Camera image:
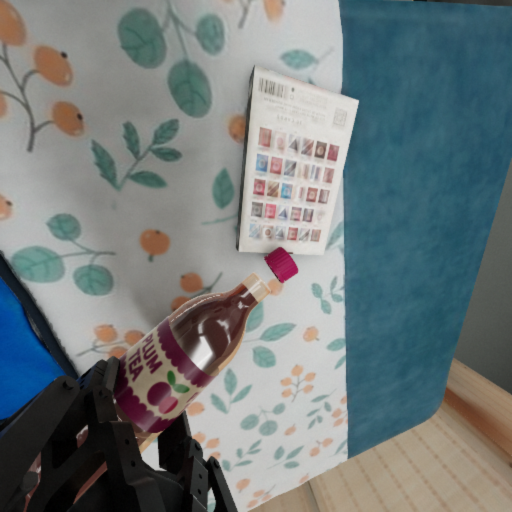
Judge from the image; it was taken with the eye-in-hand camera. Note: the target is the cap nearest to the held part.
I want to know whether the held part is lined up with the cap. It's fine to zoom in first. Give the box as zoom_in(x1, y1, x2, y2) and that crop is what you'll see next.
zoom_in(170, 240, 320, 390)
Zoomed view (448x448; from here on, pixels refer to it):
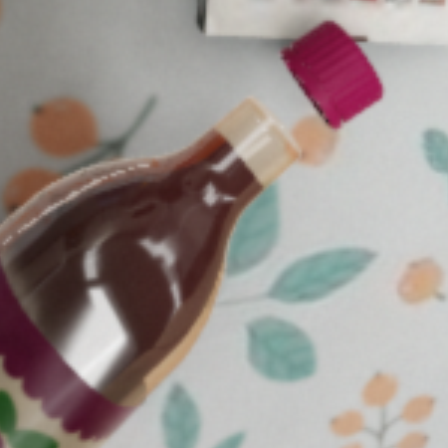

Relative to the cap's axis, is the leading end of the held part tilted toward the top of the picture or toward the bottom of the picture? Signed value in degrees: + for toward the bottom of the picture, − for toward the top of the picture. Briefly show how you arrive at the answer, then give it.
Leading end at [274, 125]
50 mm back along its center line: [153, 238]
If it were straight, that would be at [146, 217]
The difference has a component of 20.0 px toward the bottom of the picture
At about 3.29 px/mm, that's 20.0 / 3.29 = 6.1 mm
Its tail end leans asin(6.1 / 50) = 7° that way, so its leading end points toward the top of the picture
Final answer: -7

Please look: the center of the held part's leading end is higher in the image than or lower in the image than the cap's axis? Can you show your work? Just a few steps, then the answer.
Leading end at [274, 125], cap at [306, 91]
Gap along the axis ≈ 14.7 mm
Pushed straight in, it lands at [311, 99]
Its miss has a component of 9.6 px toward the bottom of the picture
Scale that way ≈ 3.15 px/mm
Offset = 9.6 / 3.15 = 3.0 mm
Final answer: Lower

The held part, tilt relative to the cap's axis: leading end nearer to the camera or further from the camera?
Further
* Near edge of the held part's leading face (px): [280, 120]
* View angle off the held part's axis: 79°
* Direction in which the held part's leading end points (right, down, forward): [0.73, -0.63, 0.25]
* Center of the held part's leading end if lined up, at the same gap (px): [268, 118]
